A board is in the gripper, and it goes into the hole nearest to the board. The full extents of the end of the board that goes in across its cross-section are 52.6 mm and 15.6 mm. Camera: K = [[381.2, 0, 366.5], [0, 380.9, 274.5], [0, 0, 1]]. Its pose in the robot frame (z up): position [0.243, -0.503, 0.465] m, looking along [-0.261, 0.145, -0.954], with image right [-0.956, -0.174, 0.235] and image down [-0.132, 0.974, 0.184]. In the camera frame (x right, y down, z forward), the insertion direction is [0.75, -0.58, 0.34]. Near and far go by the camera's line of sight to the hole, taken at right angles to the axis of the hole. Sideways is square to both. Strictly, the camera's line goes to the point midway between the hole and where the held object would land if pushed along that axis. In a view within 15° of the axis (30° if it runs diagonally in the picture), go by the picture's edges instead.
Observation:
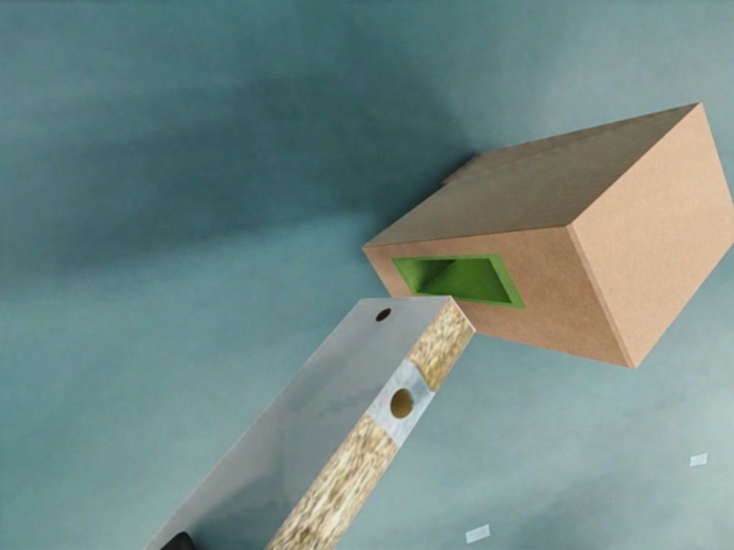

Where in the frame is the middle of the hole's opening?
(446, 278)

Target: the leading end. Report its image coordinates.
(410, 312)

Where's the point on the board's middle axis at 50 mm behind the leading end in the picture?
(322, 425)

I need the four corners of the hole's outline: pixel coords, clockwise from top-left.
(397, 260), (489, 258), (512, 303), (416, 292)

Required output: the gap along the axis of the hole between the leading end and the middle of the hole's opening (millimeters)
15.4 mm

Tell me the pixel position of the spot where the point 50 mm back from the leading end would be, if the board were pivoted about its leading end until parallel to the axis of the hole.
(302, 405)

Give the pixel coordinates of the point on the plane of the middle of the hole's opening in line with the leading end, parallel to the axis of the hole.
(438, 288)

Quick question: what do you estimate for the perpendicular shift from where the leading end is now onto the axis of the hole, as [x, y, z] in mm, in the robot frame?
[1.8, -5.0, 7.6]

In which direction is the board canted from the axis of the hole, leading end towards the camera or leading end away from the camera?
Away

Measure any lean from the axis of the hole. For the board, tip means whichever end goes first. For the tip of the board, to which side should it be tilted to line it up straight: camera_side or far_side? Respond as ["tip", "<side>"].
["tip", "camera_side"]

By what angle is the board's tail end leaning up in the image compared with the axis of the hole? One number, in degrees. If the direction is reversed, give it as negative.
-10

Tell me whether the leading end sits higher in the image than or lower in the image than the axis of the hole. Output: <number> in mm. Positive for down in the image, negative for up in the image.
0.9

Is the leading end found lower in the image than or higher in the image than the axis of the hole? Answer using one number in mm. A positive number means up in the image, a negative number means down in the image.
-0.9

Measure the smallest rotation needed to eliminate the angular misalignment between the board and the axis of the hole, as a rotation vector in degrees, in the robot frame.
[-5, 8, -7]

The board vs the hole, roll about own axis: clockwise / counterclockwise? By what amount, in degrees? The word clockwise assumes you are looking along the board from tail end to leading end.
0 degrees

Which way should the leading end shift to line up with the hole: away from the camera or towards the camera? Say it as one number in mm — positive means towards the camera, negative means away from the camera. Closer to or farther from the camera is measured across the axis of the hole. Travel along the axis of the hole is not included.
9.2

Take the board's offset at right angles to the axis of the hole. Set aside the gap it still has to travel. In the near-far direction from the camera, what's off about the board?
It's too far from the camera.
